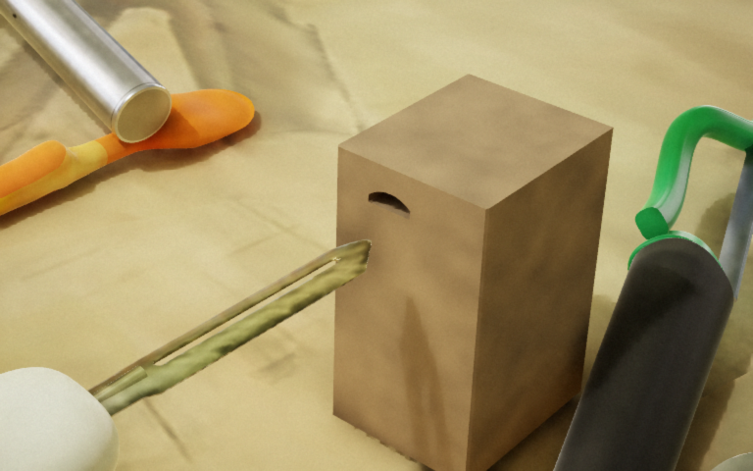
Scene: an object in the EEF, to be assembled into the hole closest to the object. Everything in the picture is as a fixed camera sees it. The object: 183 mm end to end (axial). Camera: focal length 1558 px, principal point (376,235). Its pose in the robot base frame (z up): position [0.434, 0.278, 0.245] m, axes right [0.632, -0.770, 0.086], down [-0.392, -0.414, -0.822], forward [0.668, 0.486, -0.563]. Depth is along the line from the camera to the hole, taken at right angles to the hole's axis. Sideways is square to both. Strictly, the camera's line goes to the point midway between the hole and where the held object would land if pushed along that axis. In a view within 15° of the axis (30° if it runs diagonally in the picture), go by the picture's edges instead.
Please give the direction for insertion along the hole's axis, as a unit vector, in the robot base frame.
[1.00, 0.00, 0.00]

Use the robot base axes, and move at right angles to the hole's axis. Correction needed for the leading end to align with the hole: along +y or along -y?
+y

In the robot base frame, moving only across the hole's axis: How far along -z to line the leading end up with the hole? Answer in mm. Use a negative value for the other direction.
-4

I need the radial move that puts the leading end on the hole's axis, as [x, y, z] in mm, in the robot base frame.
[0.0, 2.4, 4.2]

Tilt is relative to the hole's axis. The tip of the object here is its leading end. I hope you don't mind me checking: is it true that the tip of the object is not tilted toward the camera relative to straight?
No

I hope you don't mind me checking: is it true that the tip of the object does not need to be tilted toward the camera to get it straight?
Yes

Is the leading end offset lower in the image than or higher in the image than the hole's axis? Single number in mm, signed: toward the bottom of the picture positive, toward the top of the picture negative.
5

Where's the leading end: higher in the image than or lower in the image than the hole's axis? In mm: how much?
5 mm lower

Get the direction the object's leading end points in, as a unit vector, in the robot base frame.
[1.00, -0.05, 0.07]

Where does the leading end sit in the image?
(369,241)

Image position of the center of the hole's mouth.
(389,202)

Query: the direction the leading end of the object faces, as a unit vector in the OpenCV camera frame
[0.68, -0.43, 0.60]

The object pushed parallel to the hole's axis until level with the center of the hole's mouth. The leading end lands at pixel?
(396,224)
